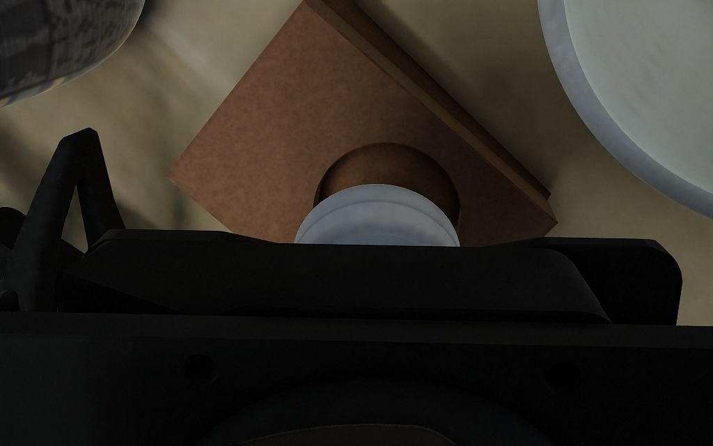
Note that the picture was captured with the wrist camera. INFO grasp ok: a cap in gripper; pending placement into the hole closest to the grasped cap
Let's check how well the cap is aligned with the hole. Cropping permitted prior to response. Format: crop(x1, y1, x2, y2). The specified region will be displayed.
crop(170, 50, 550, 430)
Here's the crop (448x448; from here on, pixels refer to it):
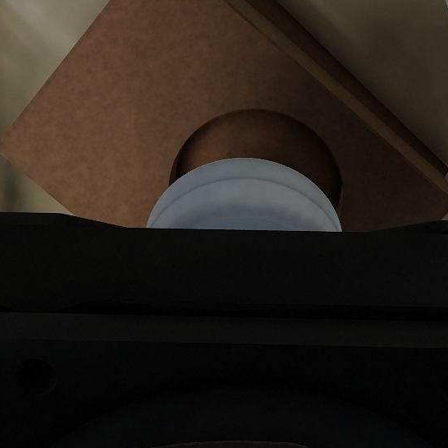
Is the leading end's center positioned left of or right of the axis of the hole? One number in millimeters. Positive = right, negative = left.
0.4
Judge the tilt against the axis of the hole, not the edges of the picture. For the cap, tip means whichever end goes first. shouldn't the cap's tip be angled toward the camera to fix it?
no
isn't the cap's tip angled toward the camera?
yes
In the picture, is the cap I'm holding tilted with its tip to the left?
Yes
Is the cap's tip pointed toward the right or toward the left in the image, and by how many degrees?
Toward the left, 7°
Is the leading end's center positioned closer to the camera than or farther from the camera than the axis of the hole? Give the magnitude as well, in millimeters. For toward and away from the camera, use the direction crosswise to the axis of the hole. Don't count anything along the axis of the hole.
Farther, 0.2 mm
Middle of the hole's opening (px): (254, 194)
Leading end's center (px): (243, 247)
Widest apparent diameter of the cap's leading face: 198 px
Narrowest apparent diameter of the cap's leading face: 172 px
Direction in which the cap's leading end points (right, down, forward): [0.02, -0.45, 0.89]
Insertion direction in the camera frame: [0.11, -0.29, 0.95]
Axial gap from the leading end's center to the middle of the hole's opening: 38.2 mm
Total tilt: 11 degrees
